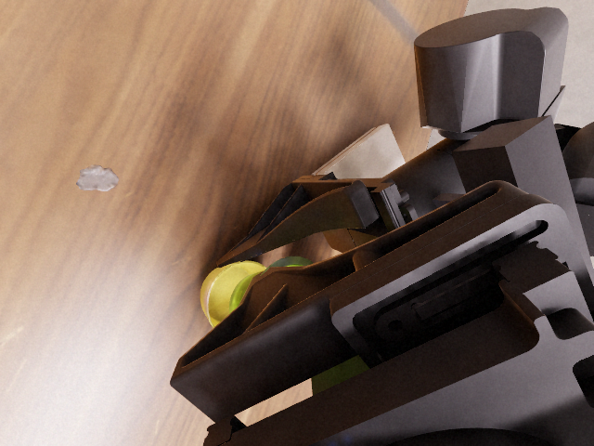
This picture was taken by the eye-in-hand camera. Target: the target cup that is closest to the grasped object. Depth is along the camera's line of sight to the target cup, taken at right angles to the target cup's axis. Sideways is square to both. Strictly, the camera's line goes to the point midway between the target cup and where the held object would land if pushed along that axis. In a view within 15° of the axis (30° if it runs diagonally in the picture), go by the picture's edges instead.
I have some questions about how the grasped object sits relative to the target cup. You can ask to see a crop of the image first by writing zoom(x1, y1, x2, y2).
zoom(180, 210, 310, 340)
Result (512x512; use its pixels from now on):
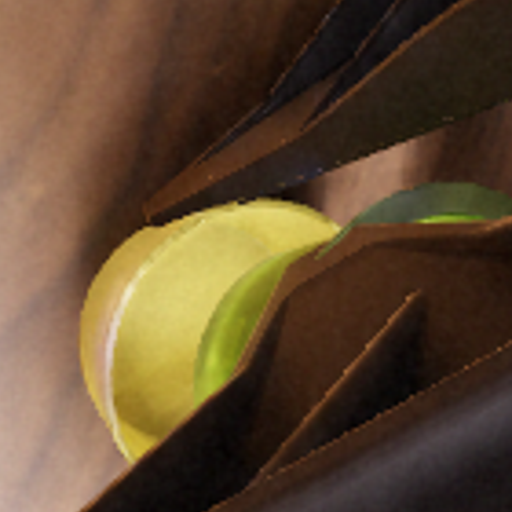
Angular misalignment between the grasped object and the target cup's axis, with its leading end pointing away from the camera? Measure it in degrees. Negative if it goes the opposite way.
-4
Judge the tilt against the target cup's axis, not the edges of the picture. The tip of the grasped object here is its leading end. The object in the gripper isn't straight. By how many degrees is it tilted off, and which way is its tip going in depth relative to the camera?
4°, tip toward the camera
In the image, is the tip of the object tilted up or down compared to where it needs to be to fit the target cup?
down
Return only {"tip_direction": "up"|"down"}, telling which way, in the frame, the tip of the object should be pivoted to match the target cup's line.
{"tip_direction": "up"}
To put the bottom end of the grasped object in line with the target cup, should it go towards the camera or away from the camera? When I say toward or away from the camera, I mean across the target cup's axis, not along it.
Away
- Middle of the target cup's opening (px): (256, 356)
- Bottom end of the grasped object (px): (305, 377)
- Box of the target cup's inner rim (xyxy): [112, 208, 384, 506]
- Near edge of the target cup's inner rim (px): (128, 300)
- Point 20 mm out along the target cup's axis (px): (311, 380)
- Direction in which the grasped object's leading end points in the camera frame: [-0.65, 0.11, 0.75]
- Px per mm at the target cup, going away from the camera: 5.4
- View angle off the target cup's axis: 27°
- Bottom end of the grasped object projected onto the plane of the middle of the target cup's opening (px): (244, 351)
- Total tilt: 9°
